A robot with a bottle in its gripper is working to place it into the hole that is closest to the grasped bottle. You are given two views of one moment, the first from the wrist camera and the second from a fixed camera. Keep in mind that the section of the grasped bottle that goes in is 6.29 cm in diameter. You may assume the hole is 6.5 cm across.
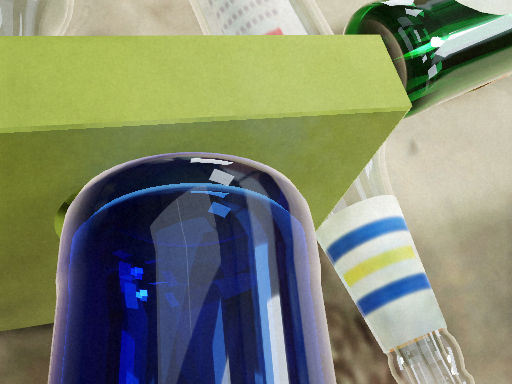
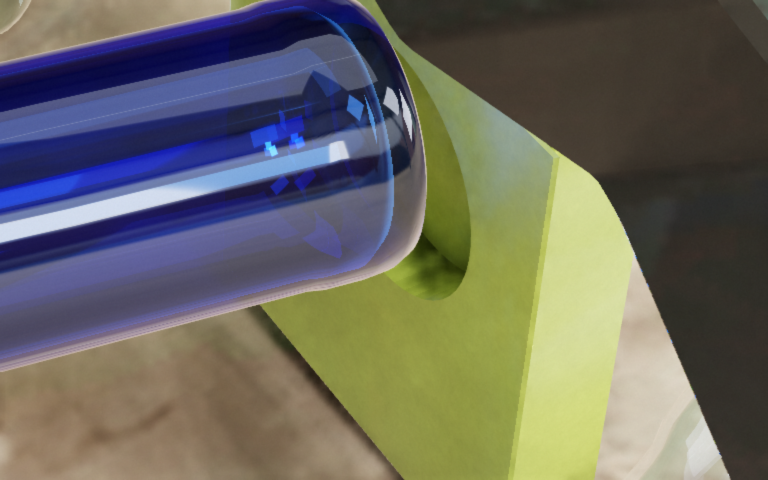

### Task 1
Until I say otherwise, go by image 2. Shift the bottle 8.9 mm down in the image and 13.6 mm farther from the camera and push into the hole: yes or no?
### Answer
No. Swing the bottle's tail end 7° down in the image and 6° closer to the camera, pivoting on its leading end. Then make that move, and guide it straight in.
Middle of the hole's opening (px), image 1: x=172, y=215
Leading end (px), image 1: x=190, y=206
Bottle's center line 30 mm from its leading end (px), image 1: x=193, y=318
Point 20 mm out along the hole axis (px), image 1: x=184, y=280
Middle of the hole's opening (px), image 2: x=387, y=162
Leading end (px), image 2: x=377, y=123
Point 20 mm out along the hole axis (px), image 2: x=311, y=193
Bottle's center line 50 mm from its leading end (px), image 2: x=160, y=177
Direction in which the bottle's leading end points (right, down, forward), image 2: [0.91, -0.24, 0.34]
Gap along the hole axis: 5.5 mm
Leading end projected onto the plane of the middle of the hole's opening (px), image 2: x=398, y=115
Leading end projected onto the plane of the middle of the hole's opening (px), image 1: x=187, y=188
